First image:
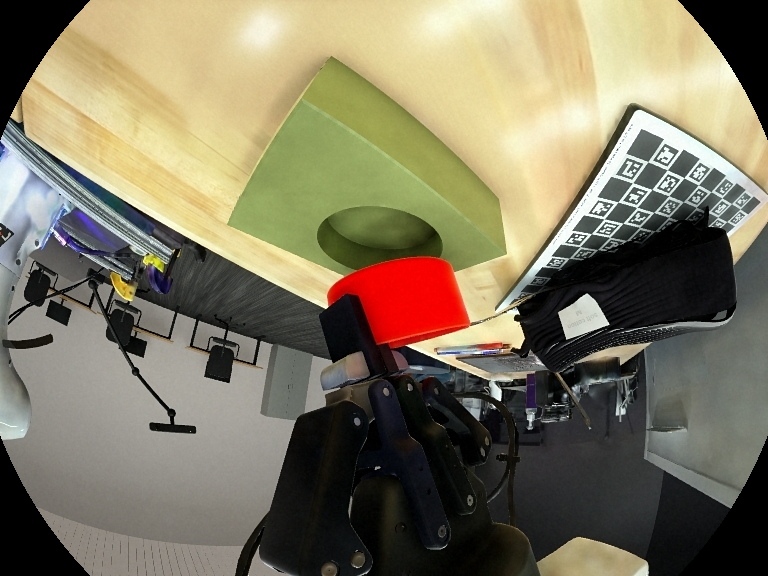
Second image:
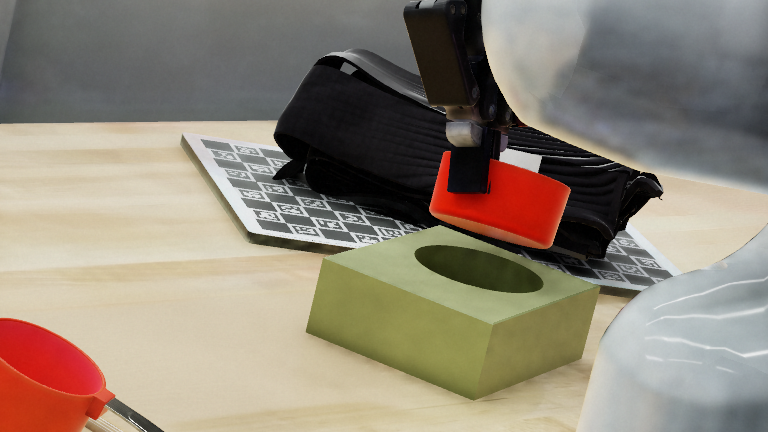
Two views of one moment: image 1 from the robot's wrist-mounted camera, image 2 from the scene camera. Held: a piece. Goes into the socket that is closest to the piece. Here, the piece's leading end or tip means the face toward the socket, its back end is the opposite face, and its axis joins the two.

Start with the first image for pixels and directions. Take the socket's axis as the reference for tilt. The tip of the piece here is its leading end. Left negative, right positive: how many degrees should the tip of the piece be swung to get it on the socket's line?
19°
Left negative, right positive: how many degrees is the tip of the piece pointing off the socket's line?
-19°
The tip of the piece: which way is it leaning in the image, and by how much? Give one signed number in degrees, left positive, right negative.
19°
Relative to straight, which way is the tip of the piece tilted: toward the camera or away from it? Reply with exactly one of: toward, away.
toward
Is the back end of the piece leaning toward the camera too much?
No
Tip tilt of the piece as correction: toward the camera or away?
As correction, the tip should be tilted 8° away from the camera.
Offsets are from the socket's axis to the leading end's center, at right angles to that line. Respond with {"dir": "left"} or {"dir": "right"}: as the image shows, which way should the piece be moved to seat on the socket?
{"dir": "left"}
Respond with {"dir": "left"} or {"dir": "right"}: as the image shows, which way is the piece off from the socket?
{"dir": "right"}
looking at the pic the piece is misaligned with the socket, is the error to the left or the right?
to the right
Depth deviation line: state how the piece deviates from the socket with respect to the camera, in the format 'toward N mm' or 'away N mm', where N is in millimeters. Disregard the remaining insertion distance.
away 2.4 mm
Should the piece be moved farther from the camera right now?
No
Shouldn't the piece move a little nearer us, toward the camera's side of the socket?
Yes
